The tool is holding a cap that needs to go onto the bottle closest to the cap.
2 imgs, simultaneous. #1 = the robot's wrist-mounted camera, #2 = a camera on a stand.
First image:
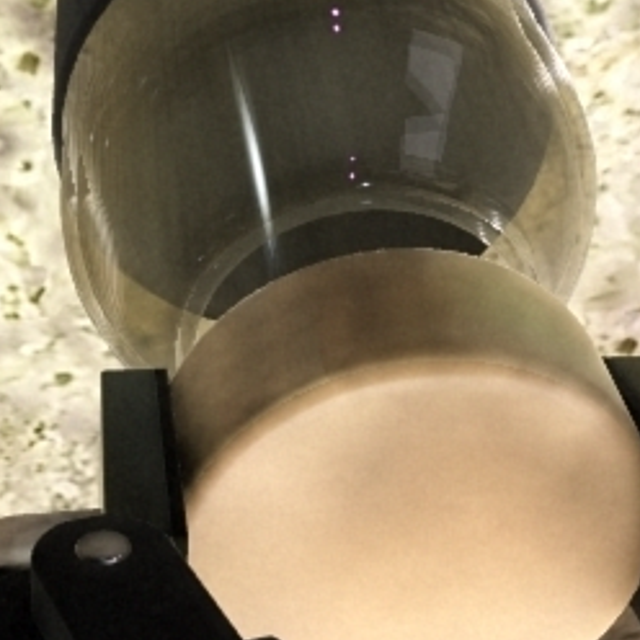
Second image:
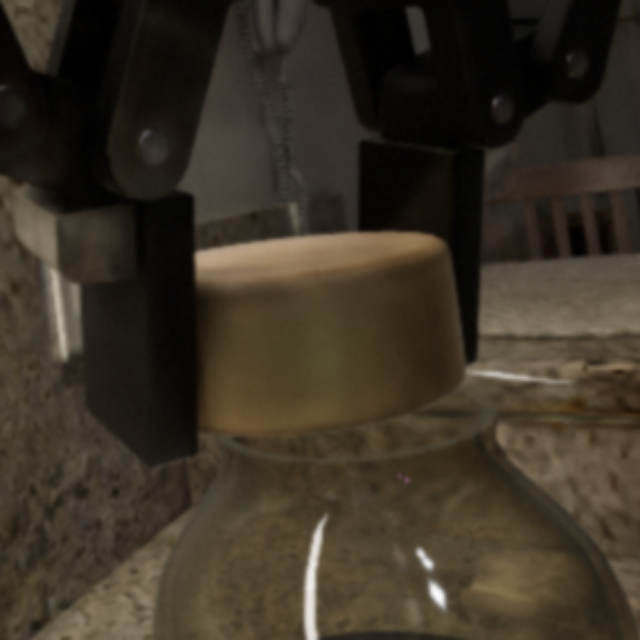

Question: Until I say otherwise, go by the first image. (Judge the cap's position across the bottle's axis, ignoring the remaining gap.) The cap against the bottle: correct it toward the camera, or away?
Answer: toward the camera
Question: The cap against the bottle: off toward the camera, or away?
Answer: away
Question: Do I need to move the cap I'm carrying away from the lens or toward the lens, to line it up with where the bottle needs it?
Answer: I need to move it toward the lens.
